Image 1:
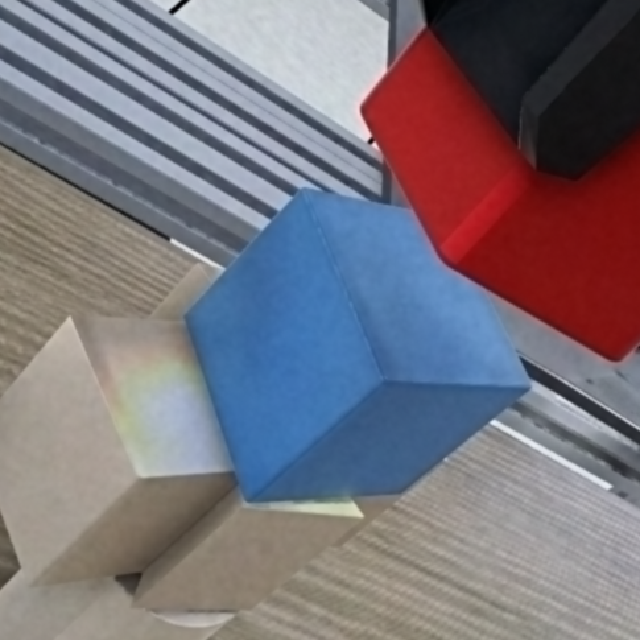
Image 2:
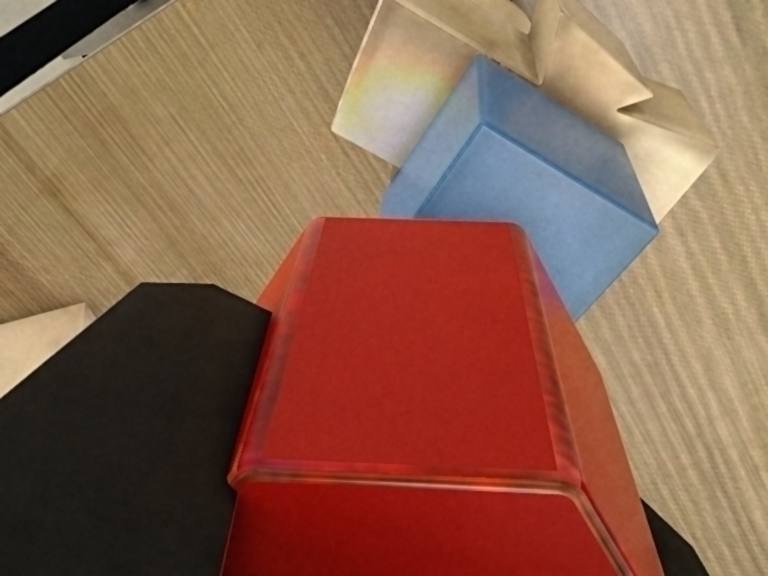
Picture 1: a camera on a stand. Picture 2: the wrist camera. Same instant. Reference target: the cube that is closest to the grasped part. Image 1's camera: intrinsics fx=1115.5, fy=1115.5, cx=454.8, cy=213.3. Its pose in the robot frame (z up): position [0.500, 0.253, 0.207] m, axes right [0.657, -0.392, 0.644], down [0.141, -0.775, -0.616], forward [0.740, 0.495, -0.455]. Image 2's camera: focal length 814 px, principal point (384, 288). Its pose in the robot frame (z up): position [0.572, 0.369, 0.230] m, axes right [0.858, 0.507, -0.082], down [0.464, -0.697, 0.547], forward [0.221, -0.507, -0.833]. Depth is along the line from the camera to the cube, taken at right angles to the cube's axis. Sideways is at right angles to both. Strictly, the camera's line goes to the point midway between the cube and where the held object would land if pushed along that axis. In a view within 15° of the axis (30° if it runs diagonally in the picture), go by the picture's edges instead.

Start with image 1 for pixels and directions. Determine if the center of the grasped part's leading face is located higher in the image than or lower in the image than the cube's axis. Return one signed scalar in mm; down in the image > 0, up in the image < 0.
0.8
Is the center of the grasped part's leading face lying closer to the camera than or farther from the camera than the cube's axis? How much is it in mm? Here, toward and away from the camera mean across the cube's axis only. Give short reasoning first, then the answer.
Image 1: leading end at (514, 211), cube at (421, 288)
Image 2: leading end at (410, 365), cube at (508, 259)
Let g be the gap along the axis, d the offset away from image 1's camera, and s the offset downward in image 1
s ≈ 0.8 mm
In image 1 it looks 13.9 mm out along the axis: 0.86 g + 0.51 d = 13.9
In image 2 it looks -12.7 mm across the axis (right is positive): 0.99 d - 0.14 s = -12.7
Solving: g = 23.7 mm, d = -12.7 mm
Answer: 12.7 mm closer
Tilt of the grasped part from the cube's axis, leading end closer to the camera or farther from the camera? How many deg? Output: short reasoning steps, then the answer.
If it were straight, the grasped part would be seen about 65° from end-on
It's seen about 67° from end-on
Its tail end leans 67 - 65 = 2° farther from the camera, so its leading end points closer to the camera
Answer: 2 degrees closer
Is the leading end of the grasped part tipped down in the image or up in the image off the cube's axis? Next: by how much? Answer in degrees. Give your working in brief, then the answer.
Leading end at (514, 211)
10 mm back along its center line: (570, 150)
If it were straight, that would be at (574, 155)
The difference has a component of 6.0 px up in the image
At about 8.98 px/mm, that's 6.0 / 8.98 = 0.7 mm
Its tail end leans asin(0.7 / 10) = 4° that way, so its leading end points down in the image
Answer: 4 degrees down
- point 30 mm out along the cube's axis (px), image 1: (575, 145)
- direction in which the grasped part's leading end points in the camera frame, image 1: [-0.61, 0.67, 0.42]
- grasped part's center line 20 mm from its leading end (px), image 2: (406, 482)
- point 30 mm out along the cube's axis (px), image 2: (520, 399)
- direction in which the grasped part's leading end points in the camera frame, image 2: [0.05, -0.49, 0.87]
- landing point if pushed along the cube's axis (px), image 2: (419, 262)
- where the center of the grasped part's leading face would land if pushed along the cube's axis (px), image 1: (387, 328)
